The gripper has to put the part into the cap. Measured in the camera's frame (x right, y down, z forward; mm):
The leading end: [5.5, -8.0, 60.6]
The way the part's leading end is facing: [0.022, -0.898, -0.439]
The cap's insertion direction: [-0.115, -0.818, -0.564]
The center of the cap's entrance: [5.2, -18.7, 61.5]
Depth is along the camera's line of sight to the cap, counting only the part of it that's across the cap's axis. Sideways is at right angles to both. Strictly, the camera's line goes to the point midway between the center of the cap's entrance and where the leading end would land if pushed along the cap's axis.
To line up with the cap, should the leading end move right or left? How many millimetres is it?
0.3 mm right

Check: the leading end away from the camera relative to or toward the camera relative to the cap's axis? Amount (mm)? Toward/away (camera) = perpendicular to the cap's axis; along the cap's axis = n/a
6.8 mm toward

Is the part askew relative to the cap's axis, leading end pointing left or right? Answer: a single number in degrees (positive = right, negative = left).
7

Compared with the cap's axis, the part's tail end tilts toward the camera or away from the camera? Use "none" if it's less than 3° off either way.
toward
